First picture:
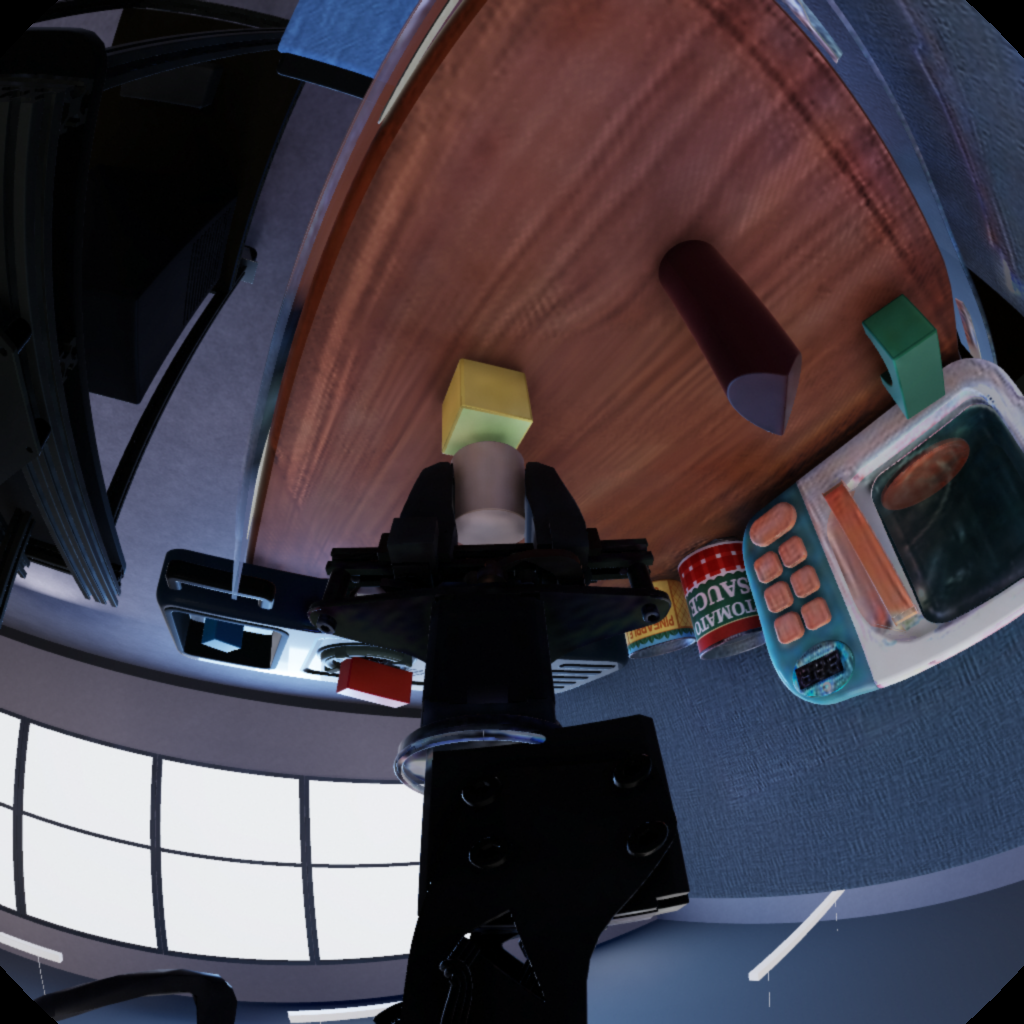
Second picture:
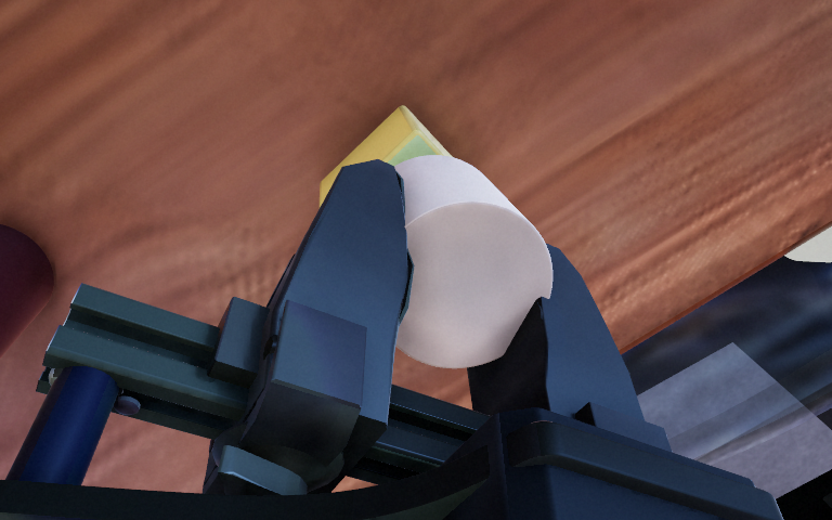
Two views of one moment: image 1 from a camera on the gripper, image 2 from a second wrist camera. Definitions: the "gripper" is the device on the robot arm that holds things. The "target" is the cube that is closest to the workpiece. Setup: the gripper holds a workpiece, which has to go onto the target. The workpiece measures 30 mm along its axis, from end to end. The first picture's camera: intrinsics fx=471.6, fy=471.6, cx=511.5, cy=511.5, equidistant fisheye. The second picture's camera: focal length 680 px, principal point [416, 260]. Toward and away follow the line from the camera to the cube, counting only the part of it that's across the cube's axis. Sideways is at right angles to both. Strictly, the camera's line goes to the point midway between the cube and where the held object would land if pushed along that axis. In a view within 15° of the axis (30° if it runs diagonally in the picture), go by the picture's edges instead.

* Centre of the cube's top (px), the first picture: [486, 438]
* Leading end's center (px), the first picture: [487, 464]
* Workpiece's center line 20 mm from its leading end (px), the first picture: [488, 507]
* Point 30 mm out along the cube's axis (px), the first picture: [490, 499]
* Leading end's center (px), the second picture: [430, 226]
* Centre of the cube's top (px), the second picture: [414, 224]
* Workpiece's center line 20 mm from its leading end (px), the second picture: [451, 265]
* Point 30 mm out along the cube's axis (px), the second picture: [435, 281]
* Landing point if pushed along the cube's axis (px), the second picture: [423, 209]
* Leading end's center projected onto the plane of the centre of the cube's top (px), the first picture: [485, 444]

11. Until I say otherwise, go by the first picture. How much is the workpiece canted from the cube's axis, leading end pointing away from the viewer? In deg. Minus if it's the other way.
-1.1

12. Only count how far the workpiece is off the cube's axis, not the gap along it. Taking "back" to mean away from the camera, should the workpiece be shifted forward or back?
forward

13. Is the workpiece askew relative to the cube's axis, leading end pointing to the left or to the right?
Right

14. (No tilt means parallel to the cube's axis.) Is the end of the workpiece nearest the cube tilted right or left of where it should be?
right

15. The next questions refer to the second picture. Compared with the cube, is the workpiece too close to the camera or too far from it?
Too close

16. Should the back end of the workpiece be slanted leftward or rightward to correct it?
It should be slanted leftward.

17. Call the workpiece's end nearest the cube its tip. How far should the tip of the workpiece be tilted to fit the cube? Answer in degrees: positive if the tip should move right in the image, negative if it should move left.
+2.2°
